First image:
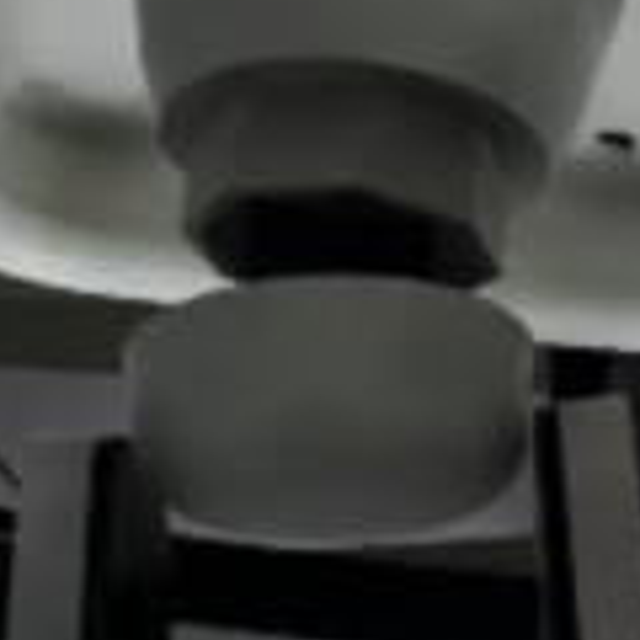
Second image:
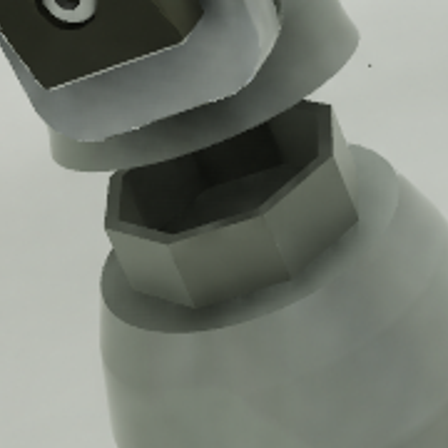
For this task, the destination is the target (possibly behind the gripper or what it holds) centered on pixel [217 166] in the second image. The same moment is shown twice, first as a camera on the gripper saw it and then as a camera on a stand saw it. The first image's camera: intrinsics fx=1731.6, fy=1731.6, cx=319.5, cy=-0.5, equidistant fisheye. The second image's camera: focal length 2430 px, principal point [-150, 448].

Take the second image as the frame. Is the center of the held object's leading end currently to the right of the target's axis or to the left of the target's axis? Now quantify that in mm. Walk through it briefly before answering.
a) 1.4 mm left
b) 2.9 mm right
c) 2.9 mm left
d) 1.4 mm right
Leading end at [202, 91], target at [217, 166]
Gap along the axis ≈ 8.1 mm
Pushed straight on, it lands at [232, 162]
Its miss has a component of 15.4 px to the right
Scale that way ≈ 10.91 px/mm
Offset = 15.4 / 10.91 = 1.4 mm
Answer: d
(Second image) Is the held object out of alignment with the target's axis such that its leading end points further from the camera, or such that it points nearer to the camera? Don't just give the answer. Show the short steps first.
If it were straight, the held object would be seen about 63° from end-on
It's seen about 72° from end-on
Its tail end leans 72 - 63 = 9° further from the camera, so its leading end points nearer to the camera
Answer: nearer
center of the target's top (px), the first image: [340, 252]
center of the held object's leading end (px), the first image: [329, 362]
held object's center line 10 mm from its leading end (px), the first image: [332, 493]
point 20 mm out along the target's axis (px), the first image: [305, 515]
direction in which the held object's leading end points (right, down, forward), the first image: [-0.02, -0.82, 0.57]
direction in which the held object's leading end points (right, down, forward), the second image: [0.40, 0.83, 0.38]
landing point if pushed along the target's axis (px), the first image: [342, 261]
